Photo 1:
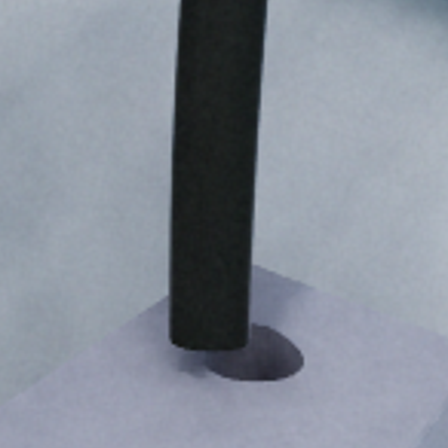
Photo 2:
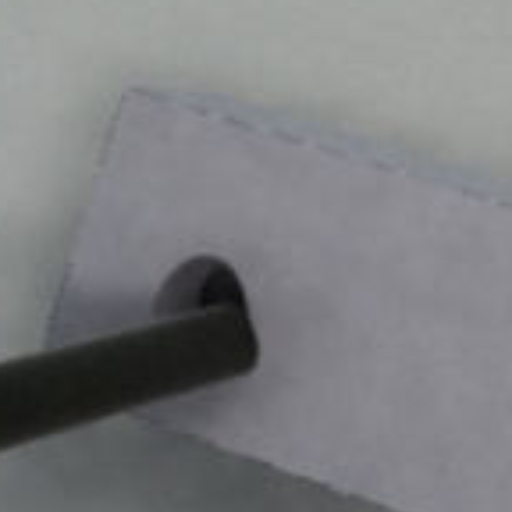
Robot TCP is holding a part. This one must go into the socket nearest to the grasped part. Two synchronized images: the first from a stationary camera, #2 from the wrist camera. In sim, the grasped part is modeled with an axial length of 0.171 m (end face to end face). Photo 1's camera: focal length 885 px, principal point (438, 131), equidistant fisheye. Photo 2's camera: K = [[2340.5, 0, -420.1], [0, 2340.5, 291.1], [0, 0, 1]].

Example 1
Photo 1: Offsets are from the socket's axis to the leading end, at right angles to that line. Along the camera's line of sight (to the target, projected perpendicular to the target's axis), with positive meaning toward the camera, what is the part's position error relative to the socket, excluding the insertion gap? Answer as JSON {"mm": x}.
{"mm": 2}
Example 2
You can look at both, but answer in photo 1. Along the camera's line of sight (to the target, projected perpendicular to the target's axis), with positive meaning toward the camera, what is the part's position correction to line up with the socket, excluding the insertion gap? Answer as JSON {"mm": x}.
{"mm": -2}
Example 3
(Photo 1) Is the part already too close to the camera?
Yes
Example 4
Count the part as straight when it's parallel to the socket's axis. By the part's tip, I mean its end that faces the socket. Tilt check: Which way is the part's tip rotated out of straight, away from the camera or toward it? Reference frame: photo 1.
The tip is rotated 10° toward the camera.
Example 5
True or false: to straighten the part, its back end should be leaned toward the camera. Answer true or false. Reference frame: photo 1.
true
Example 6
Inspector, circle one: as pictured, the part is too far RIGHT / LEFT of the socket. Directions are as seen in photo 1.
Left
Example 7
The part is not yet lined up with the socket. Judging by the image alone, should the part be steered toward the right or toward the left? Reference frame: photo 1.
Toward the right
